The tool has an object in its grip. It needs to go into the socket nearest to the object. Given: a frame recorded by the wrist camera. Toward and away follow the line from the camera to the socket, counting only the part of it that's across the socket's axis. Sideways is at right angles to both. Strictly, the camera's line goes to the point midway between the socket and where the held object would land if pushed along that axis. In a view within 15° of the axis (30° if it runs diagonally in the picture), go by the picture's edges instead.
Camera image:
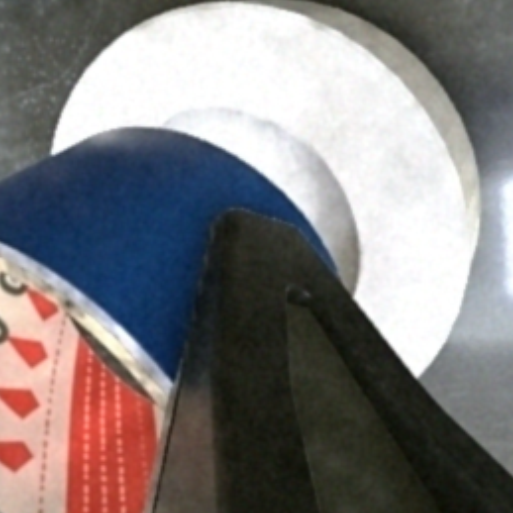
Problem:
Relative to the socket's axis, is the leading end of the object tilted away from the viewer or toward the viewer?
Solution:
toward

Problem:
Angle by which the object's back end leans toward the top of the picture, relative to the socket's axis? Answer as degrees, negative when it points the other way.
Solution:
-3

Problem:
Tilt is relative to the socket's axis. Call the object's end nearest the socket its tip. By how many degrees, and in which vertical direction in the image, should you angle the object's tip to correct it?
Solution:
3° down

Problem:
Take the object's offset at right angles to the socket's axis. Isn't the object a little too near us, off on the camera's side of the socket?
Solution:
Yes

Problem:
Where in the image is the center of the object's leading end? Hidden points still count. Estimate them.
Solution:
(168, 303)

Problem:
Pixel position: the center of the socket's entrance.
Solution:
(214, 248)

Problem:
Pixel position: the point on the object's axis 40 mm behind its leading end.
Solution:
(57, 413)

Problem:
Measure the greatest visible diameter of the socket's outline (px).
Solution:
282 px

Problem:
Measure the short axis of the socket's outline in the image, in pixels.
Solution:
236 px

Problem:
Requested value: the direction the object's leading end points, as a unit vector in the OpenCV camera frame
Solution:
[0.56, -0.49, 0.67]

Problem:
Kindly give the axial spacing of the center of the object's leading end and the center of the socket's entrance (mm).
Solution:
42.2 mm

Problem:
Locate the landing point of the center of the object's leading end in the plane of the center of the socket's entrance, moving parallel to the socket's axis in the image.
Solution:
(242, 239)

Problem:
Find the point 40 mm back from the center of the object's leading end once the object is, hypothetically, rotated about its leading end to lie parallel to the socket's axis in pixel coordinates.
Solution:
(57, 400)
